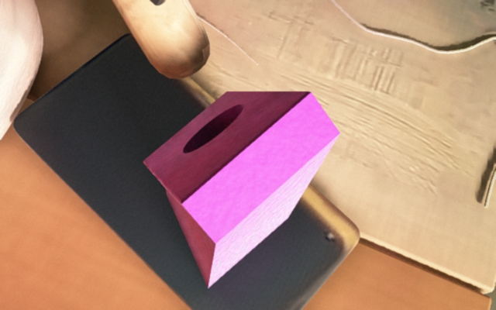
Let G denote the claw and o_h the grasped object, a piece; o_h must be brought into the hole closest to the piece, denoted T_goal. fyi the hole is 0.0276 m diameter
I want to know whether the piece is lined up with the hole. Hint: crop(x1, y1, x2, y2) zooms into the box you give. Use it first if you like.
crop(80, 0, 290, 210)
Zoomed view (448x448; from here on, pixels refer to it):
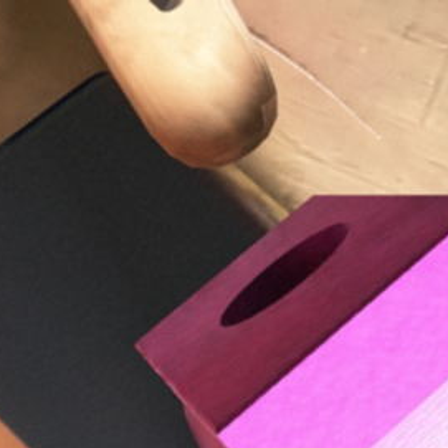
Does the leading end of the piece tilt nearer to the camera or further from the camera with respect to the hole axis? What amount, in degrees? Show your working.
If it were straight, the piece would be seen about 84° from end-on
It's seen about 82° from end-on
Its rear end leans 84 - 82 = 2° nearer to the camera, so its leading end points further from the camera
Final answer: Further, 2 deg
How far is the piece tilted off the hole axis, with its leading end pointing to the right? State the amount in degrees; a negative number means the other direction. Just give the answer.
-6
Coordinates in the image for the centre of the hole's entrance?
[284, 273]
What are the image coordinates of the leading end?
[242, 154]
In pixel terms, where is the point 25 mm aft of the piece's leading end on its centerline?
[160, 19]
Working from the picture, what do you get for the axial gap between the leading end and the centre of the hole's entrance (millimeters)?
20.0 mm
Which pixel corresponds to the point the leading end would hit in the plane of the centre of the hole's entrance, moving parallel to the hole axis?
[314, 247]
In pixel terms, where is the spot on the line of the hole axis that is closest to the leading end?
[210, 180]
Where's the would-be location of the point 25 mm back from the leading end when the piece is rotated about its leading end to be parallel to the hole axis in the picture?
[146, 29]
